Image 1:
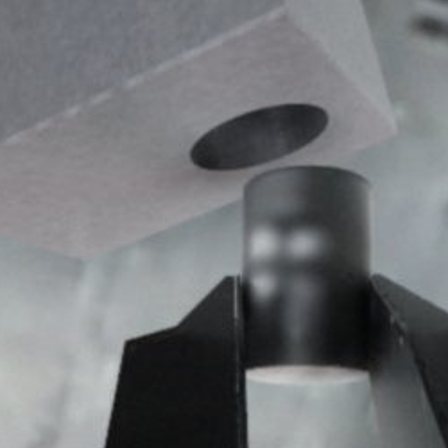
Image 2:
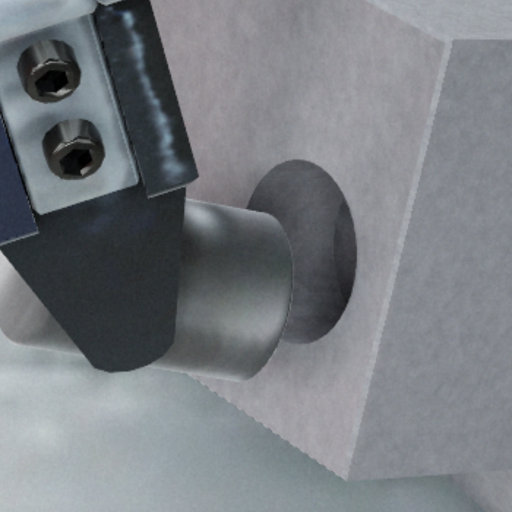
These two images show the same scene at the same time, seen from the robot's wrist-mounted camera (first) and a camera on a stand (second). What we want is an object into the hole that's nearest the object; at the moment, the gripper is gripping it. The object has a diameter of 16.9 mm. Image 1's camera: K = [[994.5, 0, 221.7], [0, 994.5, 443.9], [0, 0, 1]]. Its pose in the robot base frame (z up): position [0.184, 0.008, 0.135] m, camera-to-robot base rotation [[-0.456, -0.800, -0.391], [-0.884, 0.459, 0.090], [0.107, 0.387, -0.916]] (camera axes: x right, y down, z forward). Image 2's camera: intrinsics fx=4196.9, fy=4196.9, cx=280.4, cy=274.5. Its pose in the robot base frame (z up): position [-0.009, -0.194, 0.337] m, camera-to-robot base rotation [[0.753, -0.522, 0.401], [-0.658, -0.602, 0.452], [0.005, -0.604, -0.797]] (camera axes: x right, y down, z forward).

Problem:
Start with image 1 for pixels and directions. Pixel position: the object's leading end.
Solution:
[307, 186]

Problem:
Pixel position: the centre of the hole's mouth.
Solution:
[259, 139]

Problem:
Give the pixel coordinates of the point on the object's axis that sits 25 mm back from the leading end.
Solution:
[305, 375]

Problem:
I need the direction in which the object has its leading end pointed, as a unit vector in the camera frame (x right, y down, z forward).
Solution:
[0.02, -1.00, 0.07]

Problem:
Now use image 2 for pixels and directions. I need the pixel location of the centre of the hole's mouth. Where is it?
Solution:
[297, 251]

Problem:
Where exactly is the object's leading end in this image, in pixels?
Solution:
[255, 298]

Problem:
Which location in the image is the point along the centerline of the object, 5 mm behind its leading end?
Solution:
[211, 290]

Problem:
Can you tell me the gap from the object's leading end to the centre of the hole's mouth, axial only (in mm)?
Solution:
7.2 mm

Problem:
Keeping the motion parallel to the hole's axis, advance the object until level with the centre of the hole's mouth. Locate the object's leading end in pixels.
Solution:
[312, 296]

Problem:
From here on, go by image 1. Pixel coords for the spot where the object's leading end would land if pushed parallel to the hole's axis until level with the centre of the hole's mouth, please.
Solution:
[293, 135]

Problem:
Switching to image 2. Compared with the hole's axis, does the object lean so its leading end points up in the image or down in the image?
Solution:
Down

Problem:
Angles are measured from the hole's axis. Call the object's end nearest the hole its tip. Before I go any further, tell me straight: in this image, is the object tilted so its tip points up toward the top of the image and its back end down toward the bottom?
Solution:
No

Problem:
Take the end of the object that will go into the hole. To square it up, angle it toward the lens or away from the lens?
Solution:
Away from the lens

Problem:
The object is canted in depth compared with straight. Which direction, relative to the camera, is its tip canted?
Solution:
Toward the camera

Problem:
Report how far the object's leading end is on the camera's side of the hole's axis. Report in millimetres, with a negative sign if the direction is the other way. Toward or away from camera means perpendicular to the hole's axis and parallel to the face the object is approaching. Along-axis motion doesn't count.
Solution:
2.1

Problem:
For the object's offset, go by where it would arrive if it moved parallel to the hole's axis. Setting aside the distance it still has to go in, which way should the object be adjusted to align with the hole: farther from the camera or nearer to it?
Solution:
Farther

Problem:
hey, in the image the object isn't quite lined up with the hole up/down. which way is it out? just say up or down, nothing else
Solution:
down

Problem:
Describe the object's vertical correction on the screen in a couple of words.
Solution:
Move it up
